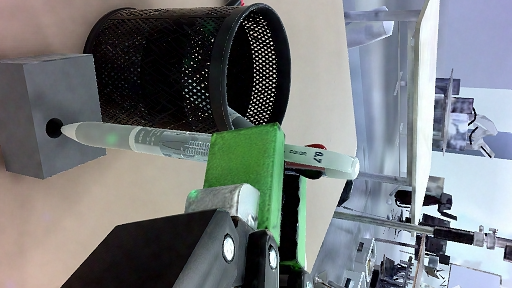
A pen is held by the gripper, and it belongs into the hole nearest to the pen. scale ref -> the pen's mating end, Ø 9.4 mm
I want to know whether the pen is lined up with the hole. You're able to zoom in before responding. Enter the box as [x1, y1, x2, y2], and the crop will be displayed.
[10, 80, 110, 180]
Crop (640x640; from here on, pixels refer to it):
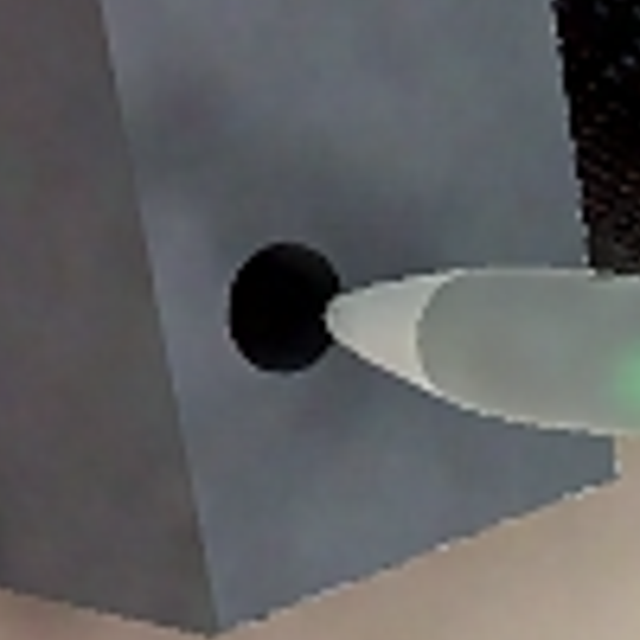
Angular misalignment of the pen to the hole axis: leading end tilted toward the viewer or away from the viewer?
away
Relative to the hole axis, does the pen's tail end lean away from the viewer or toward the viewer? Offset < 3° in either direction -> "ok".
toward
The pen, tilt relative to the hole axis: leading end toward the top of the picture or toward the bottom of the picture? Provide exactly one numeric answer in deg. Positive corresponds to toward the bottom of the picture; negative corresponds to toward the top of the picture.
1
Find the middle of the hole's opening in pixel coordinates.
(286, 308)
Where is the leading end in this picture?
(344, 317)
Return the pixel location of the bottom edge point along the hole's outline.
(275, 374)
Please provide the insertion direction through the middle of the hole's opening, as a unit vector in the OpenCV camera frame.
[-0.88, -0.12, 0.45]
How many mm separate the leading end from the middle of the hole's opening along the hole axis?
6.5 mm
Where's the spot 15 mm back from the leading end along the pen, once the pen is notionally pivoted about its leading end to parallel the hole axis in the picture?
(487, 339)
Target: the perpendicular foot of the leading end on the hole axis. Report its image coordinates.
(345, 317)
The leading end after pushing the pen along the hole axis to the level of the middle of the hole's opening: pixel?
(284, 309)
